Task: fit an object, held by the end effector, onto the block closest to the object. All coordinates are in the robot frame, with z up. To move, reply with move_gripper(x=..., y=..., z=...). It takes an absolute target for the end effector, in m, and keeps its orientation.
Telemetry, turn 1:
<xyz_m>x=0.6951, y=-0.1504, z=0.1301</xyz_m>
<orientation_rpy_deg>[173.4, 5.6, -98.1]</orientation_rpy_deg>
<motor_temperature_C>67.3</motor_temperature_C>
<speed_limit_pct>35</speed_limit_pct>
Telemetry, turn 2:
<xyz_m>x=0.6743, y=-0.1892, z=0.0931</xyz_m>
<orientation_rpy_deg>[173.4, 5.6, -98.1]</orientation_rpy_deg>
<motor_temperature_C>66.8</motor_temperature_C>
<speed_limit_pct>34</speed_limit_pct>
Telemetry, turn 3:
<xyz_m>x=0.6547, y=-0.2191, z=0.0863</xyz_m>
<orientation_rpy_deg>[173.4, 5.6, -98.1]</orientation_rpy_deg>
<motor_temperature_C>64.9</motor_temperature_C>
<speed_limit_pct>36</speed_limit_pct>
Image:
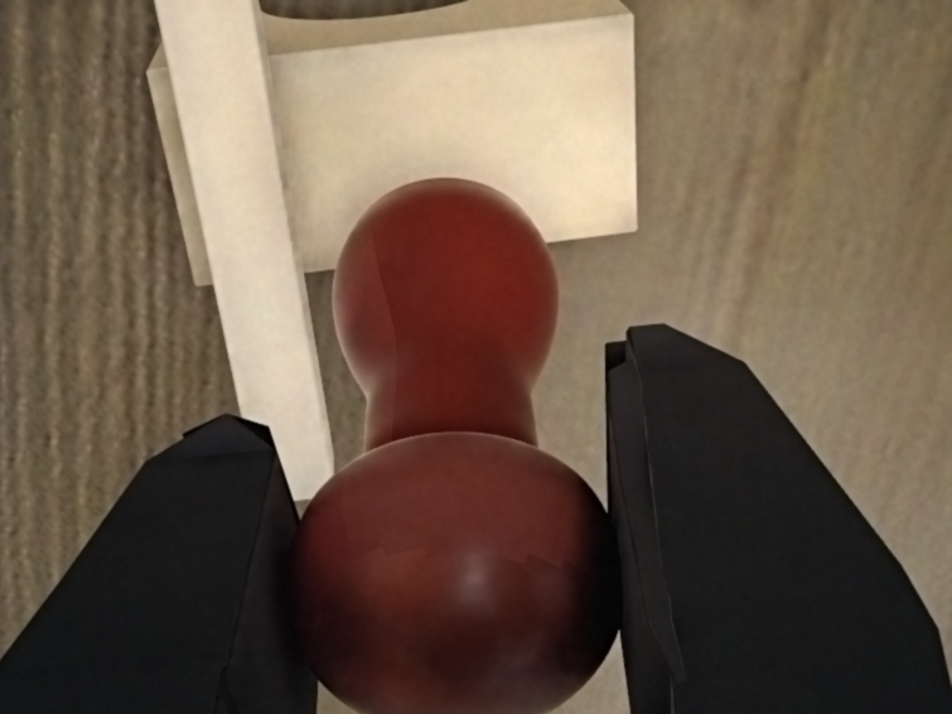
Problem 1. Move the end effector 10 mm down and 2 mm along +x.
move_gripper(x=0.6567, y=-0.2191, z=0.0763)
